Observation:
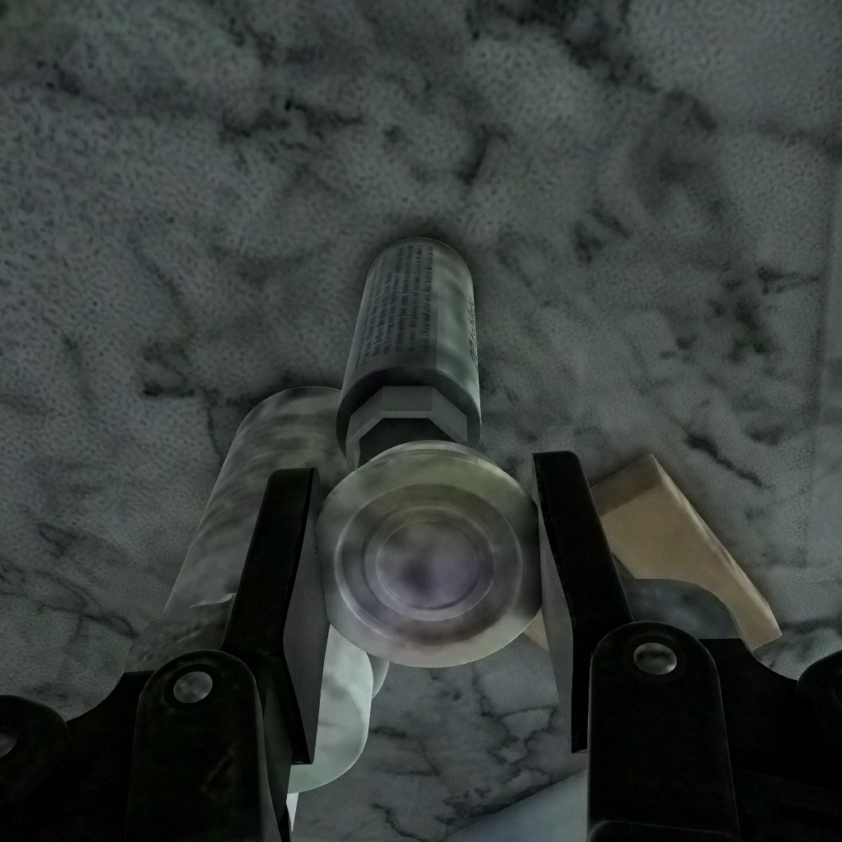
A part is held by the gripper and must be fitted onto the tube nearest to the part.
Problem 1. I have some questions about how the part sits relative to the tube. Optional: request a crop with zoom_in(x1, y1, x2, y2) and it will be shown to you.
zoom_in(240, 290, 630, 680)
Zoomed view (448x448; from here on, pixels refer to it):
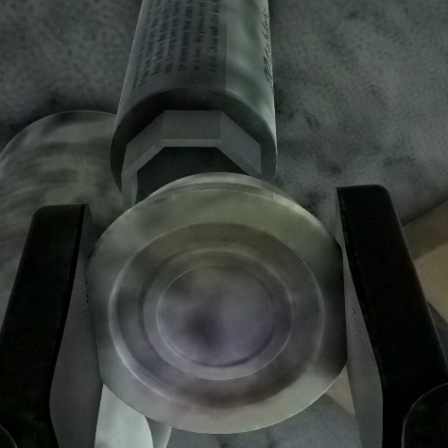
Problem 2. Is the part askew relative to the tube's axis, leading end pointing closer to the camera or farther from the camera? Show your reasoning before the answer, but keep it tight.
Leading end at (219, 267)
10 mm back along its center line: (217, 307)
If it were straight, that would be at (218, 316)
The difference has a component of 8.9 px closer to the camera
At about 6.12 px/mm, that's 8.9 / 6.12 = 1.5 mm
Its rear end leans asin(1.5 / 10) = 9° that way, so its leading end points farther from the camera
So: farther
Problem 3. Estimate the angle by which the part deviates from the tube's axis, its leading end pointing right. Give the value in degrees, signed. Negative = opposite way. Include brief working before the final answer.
Leading end at (219, 267)
10 mm back along its center line: (217, 307)
If it were straight, that would be at (218, 316)
The difference has a component of 1.1 px left
At about 7.92 px/mm, that's 1.1 / 7.92 = 0.1 mm
Its rear end leans asin(0.1 / 10) = 1° that way, so its leading end points right
So: 1
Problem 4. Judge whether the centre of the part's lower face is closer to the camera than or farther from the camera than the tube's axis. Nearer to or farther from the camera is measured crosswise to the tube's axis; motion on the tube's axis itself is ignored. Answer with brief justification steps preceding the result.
Leading end at (219, 267), tube at (191, 198)
Gap along the axis ≈ 24.5 mm
Pushed straight on, it lands at (222, 171)
Its miss has a component of 28.9 px closer to the camera
Scale that way ≈ 5.3 px/mm
Offset = 28.9 / 5.3 = 5.5 mm
So: closer
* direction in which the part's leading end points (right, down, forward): [0.04, -0.38, 0.92]
